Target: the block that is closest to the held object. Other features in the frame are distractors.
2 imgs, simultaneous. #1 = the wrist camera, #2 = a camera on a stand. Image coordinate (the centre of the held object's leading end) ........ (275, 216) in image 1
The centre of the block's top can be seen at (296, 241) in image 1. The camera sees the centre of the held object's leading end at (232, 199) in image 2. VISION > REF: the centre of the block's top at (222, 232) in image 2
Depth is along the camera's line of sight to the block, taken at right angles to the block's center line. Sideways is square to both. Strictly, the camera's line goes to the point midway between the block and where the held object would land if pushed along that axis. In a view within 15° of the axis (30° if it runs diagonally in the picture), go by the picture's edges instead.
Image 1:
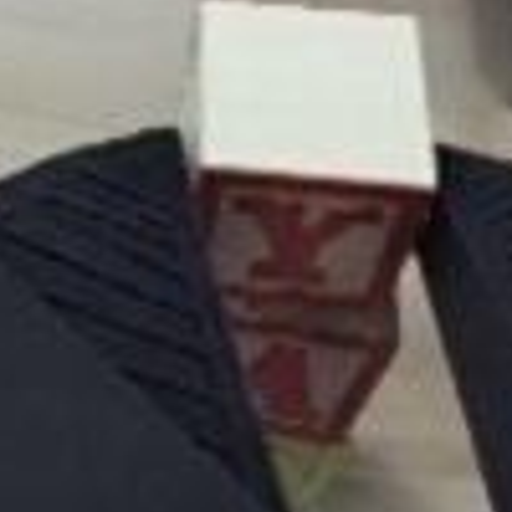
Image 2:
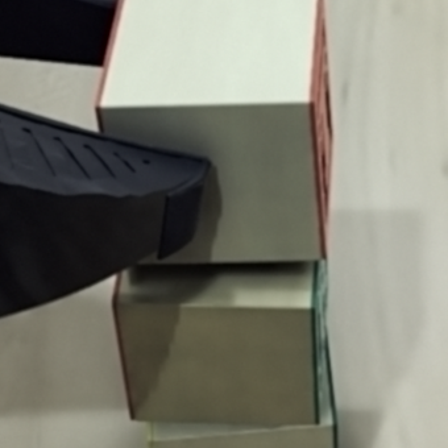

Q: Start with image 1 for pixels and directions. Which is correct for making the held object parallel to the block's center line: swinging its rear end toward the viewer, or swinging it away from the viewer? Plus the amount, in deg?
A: 5 degrees away

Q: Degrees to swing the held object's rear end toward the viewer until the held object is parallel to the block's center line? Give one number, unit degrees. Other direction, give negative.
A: -5

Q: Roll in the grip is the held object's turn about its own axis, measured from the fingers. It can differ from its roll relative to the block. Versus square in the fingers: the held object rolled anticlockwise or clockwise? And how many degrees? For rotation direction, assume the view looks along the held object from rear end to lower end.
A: 4 degrees clockwise

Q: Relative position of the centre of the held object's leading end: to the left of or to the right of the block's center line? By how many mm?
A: 4.2 mm left

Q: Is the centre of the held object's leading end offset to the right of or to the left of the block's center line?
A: Left

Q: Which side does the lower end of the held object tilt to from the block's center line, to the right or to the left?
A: Right

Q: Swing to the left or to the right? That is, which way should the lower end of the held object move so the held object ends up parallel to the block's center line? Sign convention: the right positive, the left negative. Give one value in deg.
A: -5
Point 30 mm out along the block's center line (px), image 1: (362, 105)
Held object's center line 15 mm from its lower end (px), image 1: (293, 152)
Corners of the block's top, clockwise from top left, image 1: (198, 144), (388, 178), (404, 346), (195, 310)
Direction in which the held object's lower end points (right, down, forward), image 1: [-0.02, 0.66, 0.75]
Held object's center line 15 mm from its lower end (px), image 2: (222, 121)
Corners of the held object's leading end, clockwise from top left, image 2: (145, 142), (333, 138), (326, 261), (122, 265)
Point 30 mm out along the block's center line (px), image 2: (209, 86)
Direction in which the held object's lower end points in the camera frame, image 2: [0.03, 0.77, 0.63]
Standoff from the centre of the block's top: 3.1 mm
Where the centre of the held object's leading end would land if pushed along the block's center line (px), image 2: (233, 213)
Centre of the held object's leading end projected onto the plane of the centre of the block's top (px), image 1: (269, 229)

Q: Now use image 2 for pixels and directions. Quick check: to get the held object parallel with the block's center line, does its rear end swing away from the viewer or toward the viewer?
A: Toward

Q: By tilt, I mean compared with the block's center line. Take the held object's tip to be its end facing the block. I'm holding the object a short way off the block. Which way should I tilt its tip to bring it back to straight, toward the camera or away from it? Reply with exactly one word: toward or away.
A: away

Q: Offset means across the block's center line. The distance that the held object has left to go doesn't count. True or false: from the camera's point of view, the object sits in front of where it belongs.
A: False

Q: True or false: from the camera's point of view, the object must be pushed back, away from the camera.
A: False
